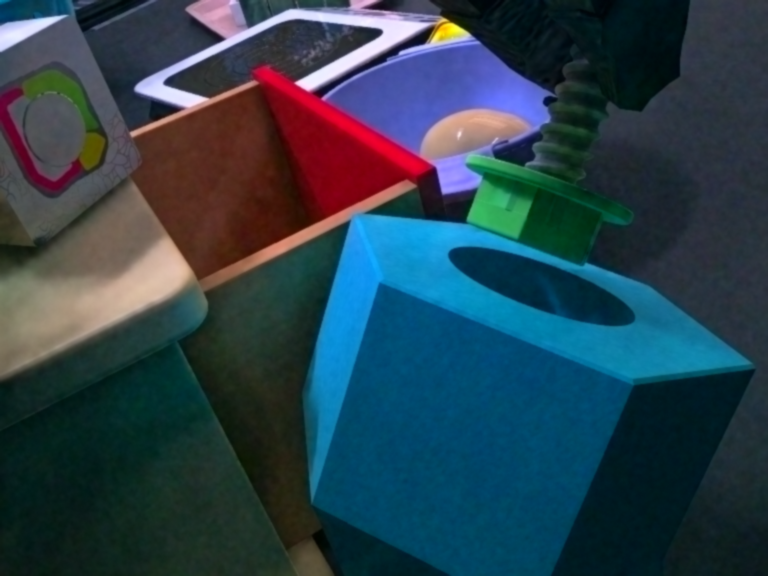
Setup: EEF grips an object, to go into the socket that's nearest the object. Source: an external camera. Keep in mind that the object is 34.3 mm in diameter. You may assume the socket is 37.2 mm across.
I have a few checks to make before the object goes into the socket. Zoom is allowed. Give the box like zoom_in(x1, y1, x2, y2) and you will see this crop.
zoom_in(308, 20, 768, 480)
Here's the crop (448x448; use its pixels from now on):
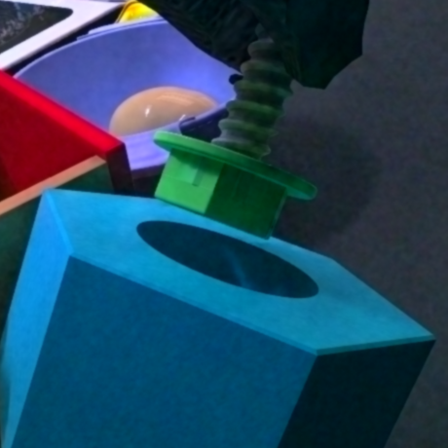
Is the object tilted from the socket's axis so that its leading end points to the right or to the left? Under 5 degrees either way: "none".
none
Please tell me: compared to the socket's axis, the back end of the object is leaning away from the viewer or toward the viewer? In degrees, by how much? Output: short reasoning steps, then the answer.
If it were straight, the object would be seen about 79° from end-on
It's seen about 90° from end-on
Its back end leans 90 - 79 = 11° away from the viewer, so its leading end points toward the viewer
=> Away, 11 degrees
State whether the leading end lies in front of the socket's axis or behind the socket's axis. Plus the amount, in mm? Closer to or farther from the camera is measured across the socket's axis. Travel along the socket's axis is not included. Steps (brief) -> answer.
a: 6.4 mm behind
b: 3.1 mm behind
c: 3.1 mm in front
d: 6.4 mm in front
Leading end at (212, 219), socket at (226, 256)
Gap along the axis ≈ 4.7 mm
Pushed straight in, it lands at (204, 240)
Its miss has a component of 7.3 px away from the viewer
Scale that way ≈ 1.14 px/mm
Offset = 7.3 / 1.14 = 6.4 mm
=> a
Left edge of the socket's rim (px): (137, 224)
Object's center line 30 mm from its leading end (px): (267, 79)
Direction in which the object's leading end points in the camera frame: [-0.35, 0.93, 0.11]
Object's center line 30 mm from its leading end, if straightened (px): (264, 75)
